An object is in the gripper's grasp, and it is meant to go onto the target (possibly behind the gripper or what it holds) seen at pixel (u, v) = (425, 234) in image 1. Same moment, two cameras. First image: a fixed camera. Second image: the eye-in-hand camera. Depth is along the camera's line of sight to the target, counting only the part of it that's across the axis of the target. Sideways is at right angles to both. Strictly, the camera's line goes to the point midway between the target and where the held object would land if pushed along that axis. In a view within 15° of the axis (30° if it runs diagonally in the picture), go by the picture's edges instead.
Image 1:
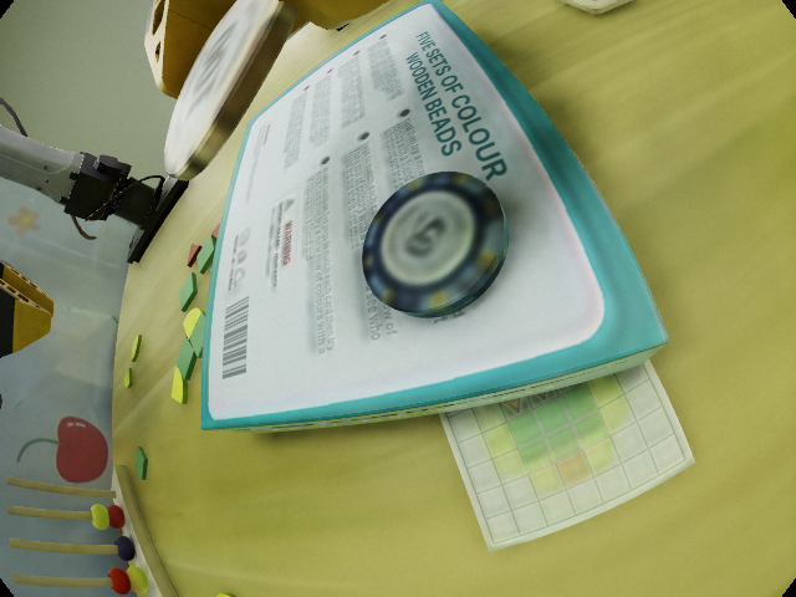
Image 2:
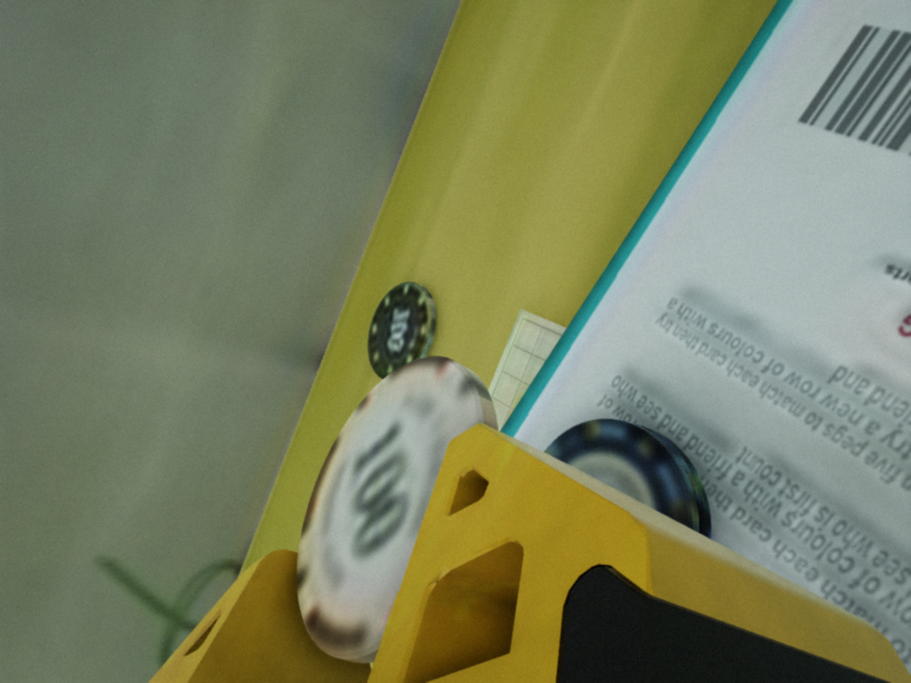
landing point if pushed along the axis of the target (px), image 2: [639, 525]
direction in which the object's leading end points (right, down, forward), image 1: [0.58, 0.05, 0.81]

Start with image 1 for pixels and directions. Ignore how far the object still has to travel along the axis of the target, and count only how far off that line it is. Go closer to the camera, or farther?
Closer.

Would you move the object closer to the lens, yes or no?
Yes
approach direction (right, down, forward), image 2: [0.73, 0.23, 0.64]
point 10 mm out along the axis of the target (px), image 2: [564, 516]
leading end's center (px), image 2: [397, 500]

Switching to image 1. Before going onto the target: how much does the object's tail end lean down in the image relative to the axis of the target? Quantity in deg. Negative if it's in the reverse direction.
12

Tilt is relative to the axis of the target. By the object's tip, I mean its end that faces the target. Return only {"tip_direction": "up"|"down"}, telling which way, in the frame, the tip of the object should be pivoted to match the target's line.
{"tip_direction": "down"}
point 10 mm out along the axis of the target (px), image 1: [404, 215]
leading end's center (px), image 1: [227, 71]
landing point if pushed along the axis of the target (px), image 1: [402, 218]
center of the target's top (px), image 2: [596, 519]
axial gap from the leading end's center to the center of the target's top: 57 mm
